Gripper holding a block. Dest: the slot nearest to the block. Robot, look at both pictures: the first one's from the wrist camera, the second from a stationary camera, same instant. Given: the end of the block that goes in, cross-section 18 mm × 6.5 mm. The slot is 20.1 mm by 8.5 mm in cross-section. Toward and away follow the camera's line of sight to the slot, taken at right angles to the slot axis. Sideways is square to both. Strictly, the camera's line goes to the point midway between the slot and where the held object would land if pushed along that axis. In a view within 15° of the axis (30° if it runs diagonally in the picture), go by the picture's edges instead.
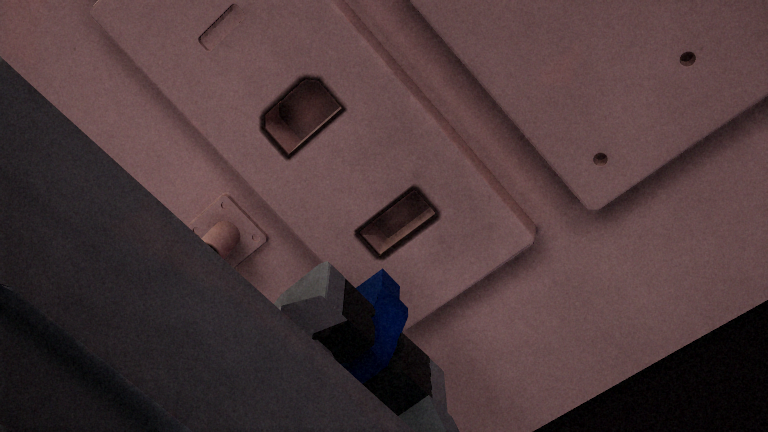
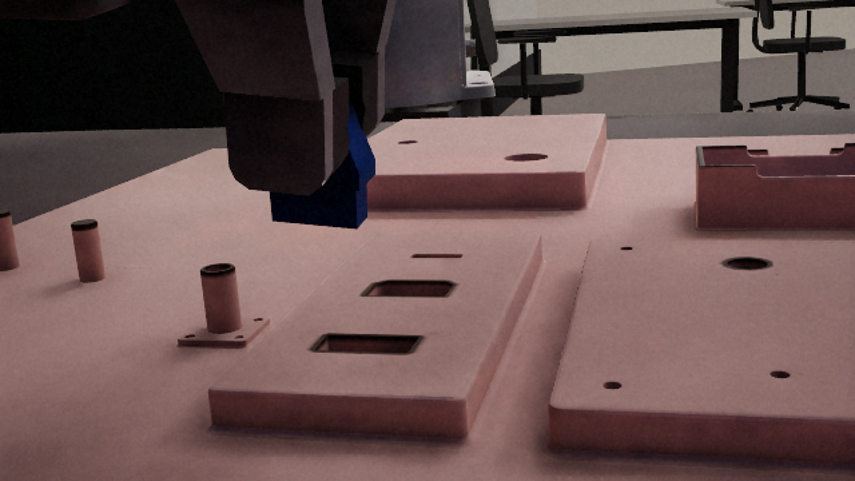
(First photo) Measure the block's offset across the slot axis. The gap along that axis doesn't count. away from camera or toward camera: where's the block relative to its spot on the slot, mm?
away from camera, 7.3 mm
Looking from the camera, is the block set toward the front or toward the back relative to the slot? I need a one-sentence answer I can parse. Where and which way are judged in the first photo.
It is set toward the back.
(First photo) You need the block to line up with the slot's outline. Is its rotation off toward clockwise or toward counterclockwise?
It's off toward clockwise.
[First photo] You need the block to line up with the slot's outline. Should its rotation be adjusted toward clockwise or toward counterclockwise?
It should be adjusted toward counterclockwise.
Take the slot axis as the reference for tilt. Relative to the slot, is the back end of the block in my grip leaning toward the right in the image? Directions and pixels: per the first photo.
Yes
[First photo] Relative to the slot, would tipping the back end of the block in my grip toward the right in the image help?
No
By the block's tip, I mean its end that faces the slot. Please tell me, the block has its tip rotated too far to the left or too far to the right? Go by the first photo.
Too far to the left.
